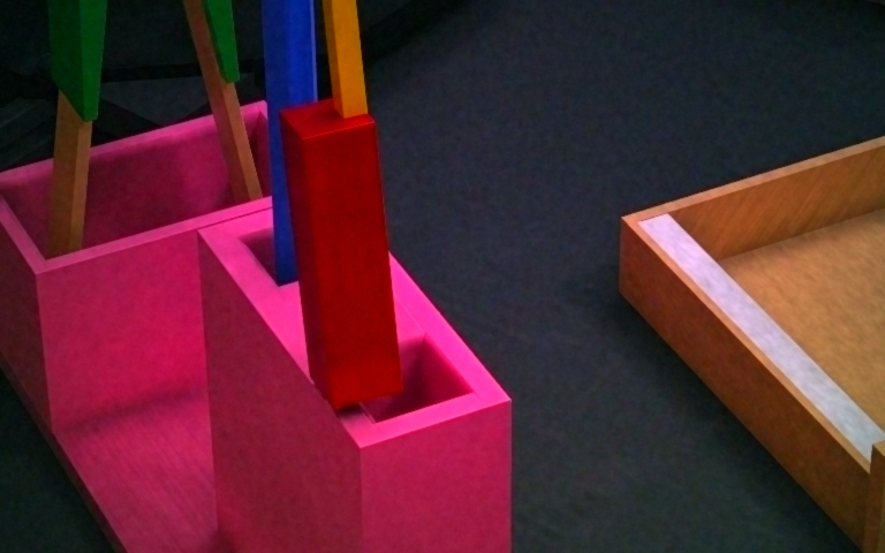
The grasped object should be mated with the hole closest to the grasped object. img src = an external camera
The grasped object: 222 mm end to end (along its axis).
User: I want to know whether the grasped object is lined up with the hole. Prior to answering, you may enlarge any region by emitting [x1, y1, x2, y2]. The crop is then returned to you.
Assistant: [180, 140, 550, 510]
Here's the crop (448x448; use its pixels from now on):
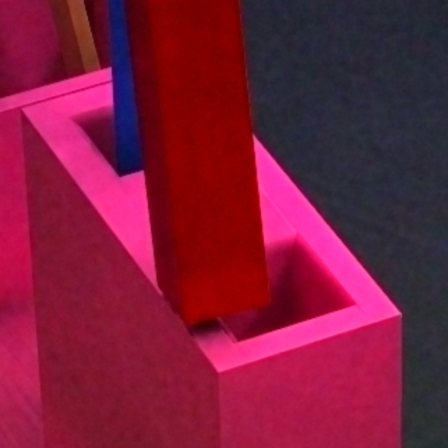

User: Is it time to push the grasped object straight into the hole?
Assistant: No. Swing the grasped object's top 3.8 degrees right and 8.6 degrees closer to the camera, pivoting on its bottom. Twist it 5.3 degrees counterclockwise, as seen from its top. Move the grasped object 8.8 mm right and 6.1 mm farther from the camera. Then slide it straight in.
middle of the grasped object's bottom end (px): (213, 295)
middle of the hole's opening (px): (266, 286)
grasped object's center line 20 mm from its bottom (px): (202, 190)
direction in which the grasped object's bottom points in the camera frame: [0.08, 0.88, 0.47]
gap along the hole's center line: 3.1 mm
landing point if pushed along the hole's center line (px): (214, 310)
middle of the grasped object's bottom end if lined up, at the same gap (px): (265, 271)
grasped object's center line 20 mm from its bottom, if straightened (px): (210, 199)
